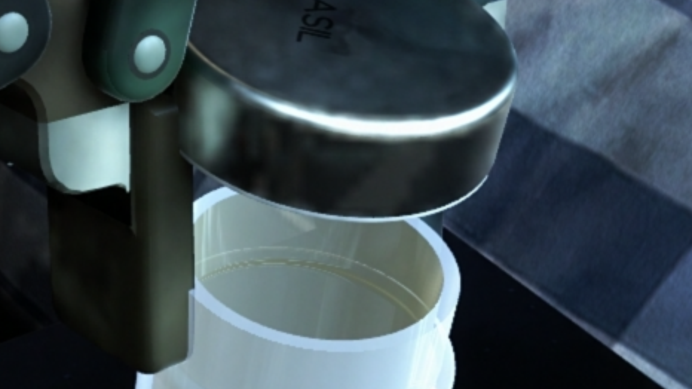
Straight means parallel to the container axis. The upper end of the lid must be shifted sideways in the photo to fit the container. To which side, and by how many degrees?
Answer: Left, 2°
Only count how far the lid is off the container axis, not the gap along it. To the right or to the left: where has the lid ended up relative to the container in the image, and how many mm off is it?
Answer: To the left, 2.0 mm
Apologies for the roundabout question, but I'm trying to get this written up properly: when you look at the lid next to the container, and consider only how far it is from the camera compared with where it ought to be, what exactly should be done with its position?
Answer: Move it closer to the camera
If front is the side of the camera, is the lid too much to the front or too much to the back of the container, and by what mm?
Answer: Too much to the back, 4.6 mm.
